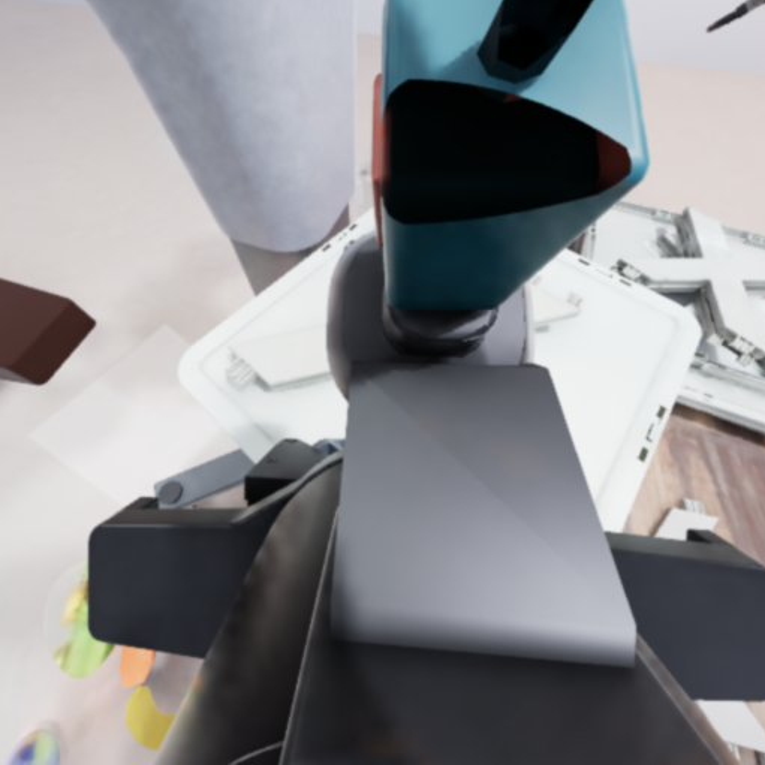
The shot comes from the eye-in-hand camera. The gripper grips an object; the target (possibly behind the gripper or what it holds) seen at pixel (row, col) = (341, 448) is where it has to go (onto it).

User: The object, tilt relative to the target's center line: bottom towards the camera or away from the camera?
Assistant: away
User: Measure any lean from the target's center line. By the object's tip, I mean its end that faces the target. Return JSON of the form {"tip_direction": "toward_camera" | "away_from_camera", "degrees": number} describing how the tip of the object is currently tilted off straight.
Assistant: {"tip_direction": "away_from_camera", "degrees": 2}
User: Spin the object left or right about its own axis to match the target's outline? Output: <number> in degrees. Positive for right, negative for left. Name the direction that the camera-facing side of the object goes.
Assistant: 0
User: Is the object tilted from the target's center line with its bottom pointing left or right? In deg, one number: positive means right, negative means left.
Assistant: 3
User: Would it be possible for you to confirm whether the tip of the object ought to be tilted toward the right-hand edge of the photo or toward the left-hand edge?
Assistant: It ought to be tilted toward the left-hand edge.
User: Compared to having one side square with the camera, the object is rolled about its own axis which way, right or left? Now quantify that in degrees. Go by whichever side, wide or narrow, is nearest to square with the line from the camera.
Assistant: left, 35 degrees
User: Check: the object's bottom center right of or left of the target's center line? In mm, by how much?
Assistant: left, 27.5 mm
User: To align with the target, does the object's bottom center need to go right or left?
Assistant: right
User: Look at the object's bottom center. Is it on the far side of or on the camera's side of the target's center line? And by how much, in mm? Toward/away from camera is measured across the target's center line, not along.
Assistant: camera's side, 9.4 mm
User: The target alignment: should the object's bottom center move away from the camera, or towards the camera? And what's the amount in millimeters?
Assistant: away, 9.4 mm
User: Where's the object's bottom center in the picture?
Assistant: (404,335)
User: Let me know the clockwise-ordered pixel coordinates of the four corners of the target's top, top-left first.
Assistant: (162,366), (415,173), (710,318), (531,756)
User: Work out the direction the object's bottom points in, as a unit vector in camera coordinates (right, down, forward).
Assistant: [0.05, 0.51, 0.86]
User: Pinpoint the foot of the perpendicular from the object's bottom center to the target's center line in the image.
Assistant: (451,333)
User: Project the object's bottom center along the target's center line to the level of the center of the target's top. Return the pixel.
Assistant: (403,342)
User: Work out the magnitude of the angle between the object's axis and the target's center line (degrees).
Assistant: 3 degrees
